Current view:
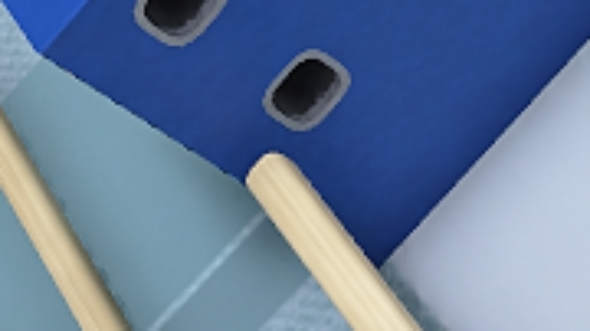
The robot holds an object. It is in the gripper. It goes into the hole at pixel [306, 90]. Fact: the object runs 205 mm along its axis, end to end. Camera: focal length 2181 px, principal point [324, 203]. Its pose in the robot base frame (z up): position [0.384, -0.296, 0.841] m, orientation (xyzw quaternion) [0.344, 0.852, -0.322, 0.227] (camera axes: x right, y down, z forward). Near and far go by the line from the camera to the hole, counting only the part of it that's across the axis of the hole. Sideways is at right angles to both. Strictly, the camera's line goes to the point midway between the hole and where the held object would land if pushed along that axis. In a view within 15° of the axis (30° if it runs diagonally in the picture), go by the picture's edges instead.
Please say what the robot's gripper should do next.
Move the object 8.7 mm right and 3.3 mm toward the camera. Then slide it straight in.

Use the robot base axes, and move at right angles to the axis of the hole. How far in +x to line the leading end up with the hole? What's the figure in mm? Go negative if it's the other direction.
-9.2

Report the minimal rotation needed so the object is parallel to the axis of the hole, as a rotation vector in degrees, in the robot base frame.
[0, 0, 1]

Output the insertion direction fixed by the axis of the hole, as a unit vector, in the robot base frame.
[0.00, -1.00, 0.00]
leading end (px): [268, 172]
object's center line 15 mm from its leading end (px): [329, 253]
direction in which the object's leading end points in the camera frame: [-0.44, -0.57, 0.70]
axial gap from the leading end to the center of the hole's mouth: 2.7 mm
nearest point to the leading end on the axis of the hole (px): [318, 104]
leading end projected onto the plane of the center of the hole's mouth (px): [258, 158]
